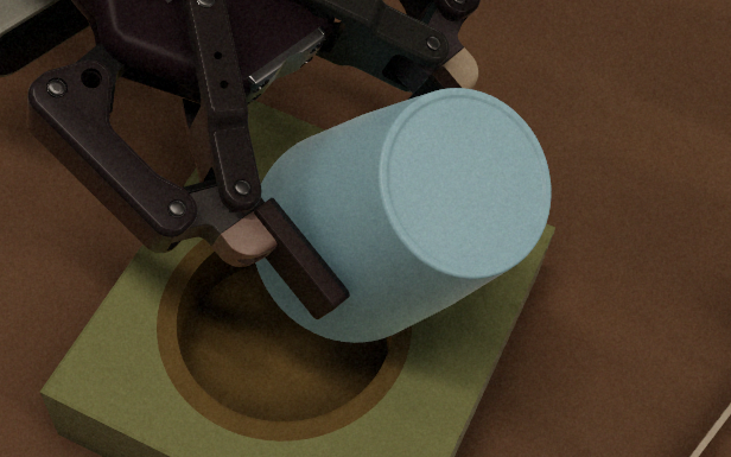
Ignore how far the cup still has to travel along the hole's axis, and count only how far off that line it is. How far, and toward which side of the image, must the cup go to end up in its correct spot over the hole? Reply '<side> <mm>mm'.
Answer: left 21.4mm

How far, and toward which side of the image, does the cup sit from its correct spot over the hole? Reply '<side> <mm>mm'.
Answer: right 21.4mm

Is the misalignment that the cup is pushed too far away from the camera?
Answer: Yes

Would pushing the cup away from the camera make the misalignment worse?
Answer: Yes

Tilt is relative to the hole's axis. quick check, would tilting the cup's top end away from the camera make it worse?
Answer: no

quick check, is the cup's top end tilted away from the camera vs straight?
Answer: no

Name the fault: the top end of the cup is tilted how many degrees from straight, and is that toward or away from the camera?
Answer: 20.1 degrees toward the camera

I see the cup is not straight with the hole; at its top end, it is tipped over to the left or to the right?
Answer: It is tipped to the right.

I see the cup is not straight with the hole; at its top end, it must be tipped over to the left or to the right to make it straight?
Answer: It must be tipped to the left.

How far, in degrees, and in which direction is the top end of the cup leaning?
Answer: 19.6° to the right
